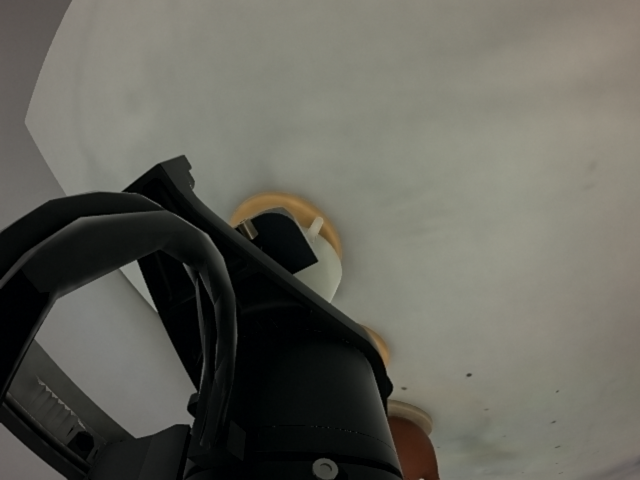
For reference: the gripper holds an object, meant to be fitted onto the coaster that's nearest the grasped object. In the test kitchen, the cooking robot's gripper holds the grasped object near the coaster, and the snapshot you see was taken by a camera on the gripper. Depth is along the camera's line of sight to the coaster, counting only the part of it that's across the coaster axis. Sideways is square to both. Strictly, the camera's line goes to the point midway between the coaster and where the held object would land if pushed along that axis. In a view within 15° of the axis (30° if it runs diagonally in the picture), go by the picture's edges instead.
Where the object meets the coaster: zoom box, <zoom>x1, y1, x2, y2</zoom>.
<zoom>180, 160, 420, 400</zoom>
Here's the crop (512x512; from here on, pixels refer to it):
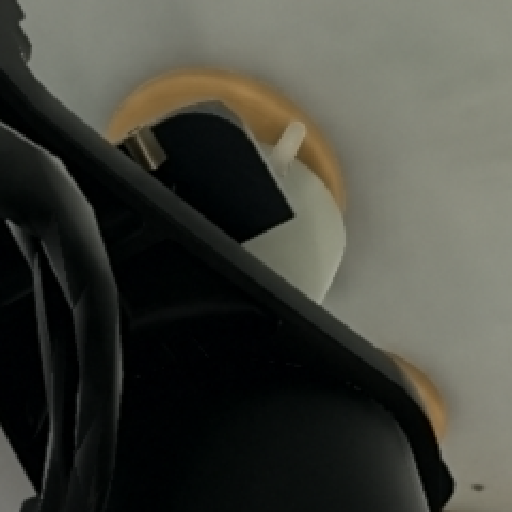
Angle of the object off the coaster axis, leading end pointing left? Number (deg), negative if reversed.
-1
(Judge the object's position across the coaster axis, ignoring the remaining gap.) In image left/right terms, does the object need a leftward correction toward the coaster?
Yes
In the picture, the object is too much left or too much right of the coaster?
Too much right
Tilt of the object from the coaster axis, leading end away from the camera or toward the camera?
away
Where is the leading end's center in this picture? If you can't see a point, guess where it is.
(249, 222)
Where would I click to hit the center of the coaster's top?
(213, 195)
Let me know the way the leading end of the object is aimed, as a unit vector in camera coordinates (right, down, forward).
[0.28, -0.51, 0.82]
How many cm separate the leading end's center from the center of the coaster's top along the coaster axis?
0.29 cm
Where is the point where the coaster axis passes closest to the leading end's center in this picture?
(210, 201)
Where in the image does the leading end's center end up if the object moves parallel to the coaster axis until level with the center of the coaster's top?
(252, 216)
